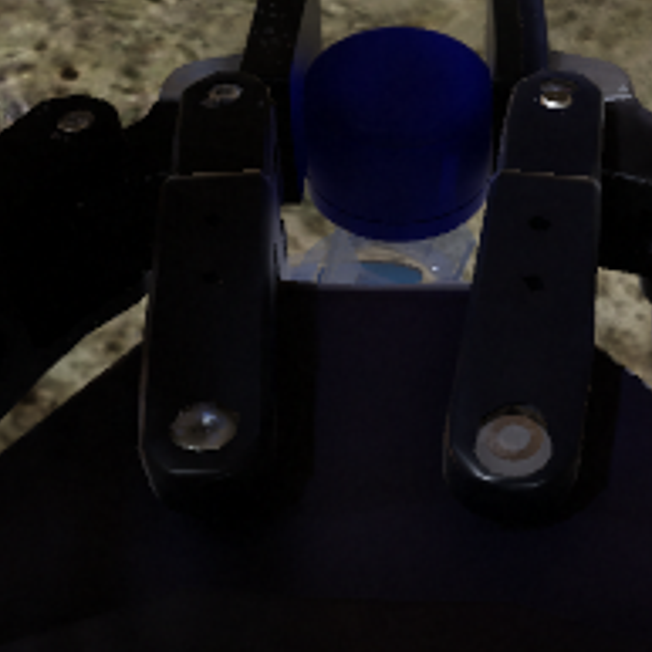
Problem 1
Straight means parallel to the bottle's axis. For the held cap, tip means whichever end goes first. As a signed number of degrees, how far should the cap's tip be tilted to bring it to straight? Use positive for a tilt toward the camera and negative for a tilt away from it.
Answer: -4°
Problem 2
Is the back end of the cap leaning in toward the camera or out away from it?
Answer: away
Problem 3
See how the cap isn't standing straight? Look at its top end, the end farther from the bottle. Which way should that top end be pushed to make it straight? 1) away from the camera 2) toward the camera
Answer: 2
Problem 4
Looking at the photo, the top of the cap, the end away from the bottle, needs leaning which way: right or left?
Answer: right
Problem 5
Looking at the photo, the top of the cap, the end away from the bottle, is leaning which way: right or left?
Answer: left
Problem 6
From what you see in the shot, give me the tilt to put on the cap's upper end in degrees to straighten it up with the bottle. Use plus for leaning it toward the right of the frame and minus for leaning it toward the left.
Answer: 14°
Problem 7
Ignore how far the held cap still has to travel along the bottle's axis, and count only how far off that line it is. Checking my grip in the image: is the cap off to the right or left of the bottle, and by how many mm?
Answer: Left, 4.3 mm
